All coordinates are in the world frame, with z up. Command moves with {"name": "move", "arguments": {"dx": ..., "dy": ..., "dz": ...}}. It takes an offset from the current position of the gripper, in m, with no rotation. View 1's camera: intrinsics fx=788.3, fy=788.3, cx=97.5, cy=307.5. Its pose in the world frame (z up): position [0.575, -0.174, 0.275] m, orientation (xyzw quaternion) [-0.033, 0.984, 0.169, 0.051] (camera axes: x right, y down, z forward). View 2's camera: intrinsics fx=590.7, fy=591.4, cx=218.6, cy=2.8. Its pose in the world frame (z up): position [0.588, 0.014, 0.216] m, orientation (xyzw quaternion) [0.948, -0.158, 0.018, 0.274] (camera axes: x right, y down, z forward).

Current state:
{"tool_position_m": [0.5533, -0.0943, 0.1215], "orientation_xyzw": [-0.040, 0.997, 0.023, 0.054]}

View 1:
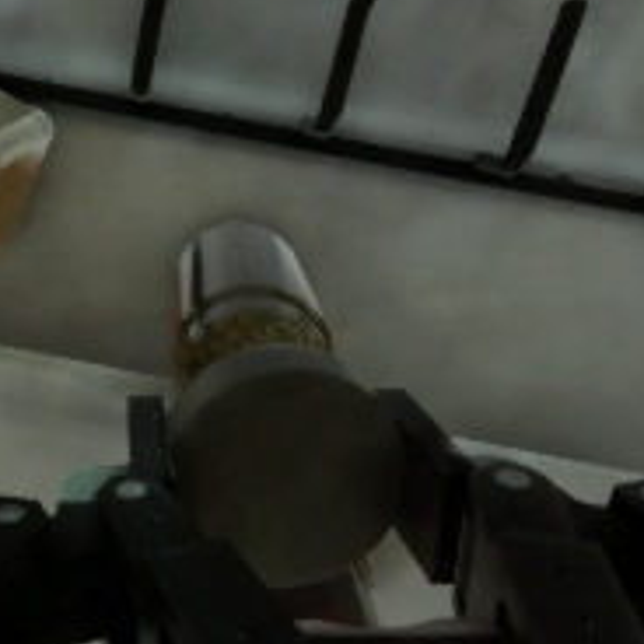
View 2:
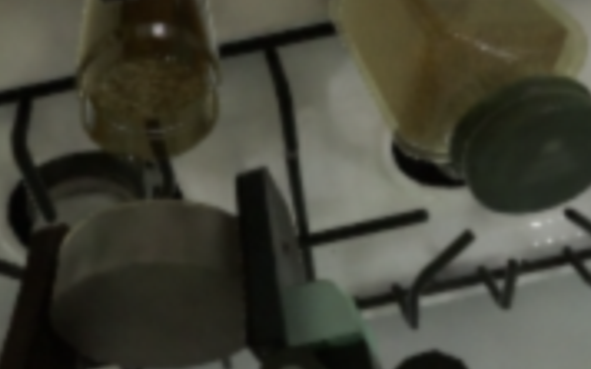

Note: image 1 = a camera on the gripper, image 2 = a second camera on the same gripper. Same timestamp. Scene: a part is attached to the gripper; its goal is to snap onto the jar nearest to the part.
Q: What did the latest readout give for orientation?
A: [-0.040, 0.997, 0.023, 0.054]
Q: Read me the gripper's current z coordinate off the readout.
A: 0.1215 m
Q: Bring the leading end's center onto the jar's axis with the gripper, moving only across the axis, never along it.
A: {"name": "move", "arguments": {"dx": -0.0003, "dy": 0.0047, "dz": 0.0000}}
